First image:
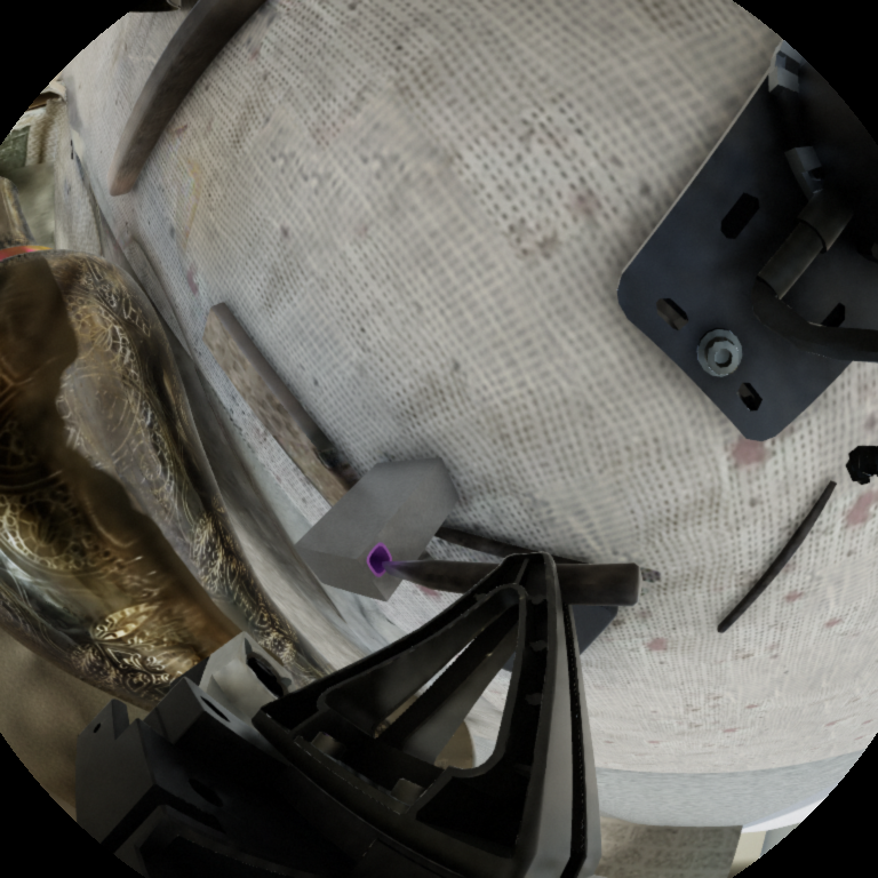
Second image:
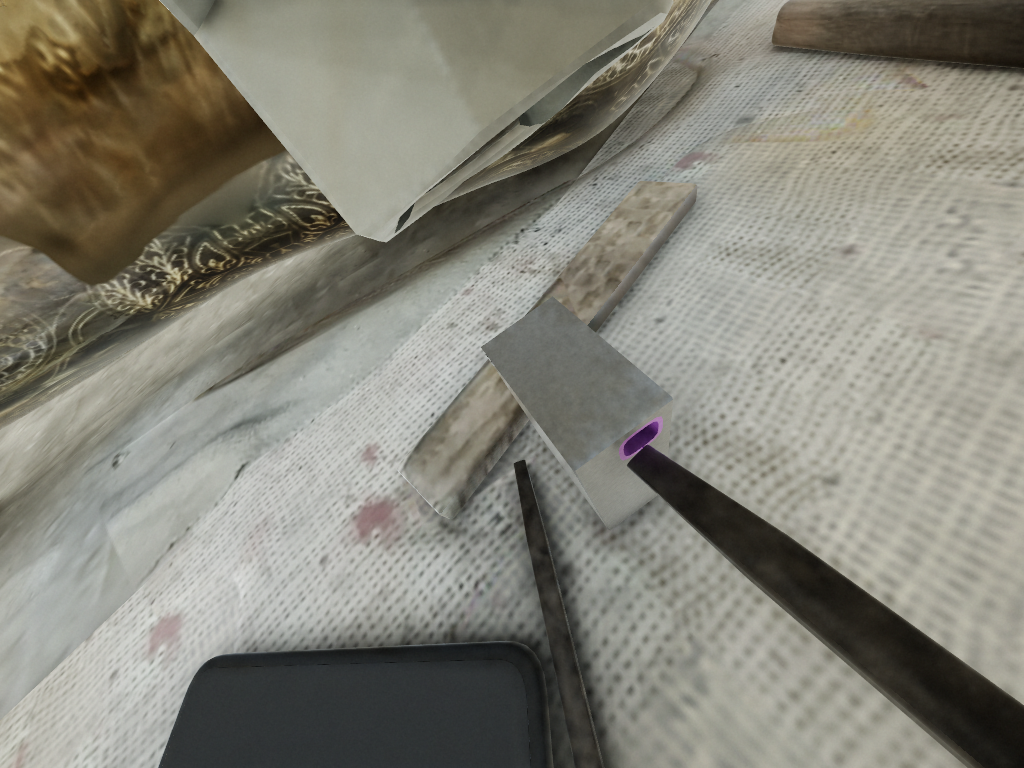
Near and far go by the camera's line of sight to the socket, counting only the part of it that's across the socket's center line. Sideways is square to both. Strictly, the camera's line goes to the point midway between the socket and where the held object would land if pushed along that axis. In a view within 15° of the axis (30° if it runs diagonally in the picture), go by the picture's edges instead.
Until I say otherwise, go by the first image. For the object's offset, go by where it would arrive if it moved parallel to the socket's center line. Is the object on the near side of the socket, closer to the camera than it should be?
No
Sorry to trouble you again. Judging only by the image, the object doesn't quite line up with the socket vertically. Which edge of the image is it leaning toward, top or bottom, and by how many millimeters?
Bottom, 2.8 mm
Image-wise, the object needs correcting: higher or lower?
Higher
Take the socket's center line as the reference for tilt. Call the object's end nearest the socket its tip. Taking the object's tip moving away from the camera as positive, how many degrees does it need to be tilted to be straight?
-9°
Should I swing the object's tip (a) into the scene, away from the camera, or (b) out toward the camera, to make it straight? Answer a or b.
b
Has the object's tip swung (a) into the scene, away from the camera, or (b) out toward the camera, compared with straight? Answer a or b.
a
